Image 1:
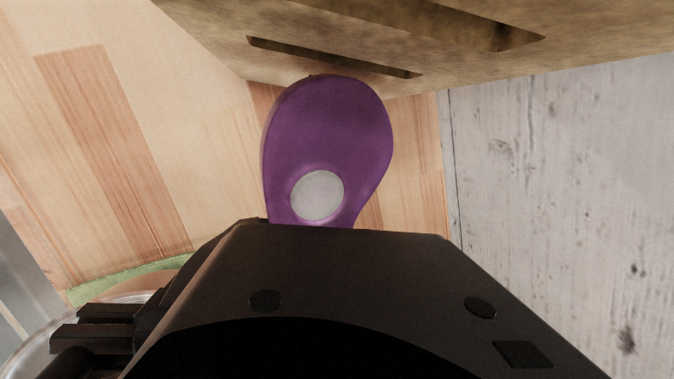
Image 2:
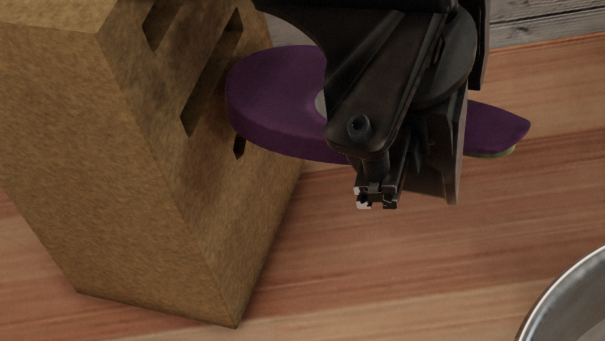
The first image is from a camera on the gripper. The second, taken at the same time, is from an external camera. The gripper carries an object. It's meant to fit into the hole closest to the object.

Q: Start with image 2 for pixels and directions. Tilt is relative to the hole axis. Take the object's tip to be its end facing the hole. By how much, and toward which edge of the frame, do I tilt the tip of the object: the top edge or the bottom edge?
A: 3° toward the bottom edge

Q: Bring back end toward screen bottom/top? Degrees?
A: Toward screen top, 3°

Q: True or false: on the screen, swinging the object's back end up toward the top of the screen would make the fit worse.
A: False

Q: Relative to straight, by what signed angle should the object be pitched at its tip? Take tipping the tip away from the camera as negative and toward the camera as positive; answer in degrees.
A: -11°

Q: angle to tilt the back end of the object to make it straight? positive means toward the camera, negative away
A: +11°

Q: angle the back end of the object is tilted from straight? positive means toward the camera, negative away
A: -11°

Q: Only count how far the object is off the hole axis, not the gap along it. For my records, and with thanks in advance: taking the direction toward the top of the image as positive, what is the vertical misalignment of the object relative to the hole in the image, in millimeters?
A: -3 mm

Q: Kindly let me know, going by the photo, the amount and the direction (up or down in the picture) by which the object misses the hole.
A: Down, 3 mm

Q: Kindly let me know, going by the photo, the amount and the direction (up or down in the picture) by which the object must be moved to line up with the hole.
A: Up, 3 mm

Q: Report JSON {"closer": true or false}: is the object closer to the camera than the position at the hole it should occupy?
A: {"closer": false}

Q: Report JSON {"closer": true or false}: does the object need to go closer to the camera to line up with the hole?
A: {"closer": true}

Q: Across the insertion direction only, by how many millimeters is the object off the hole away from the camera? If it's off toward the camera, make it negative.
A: +6 mm
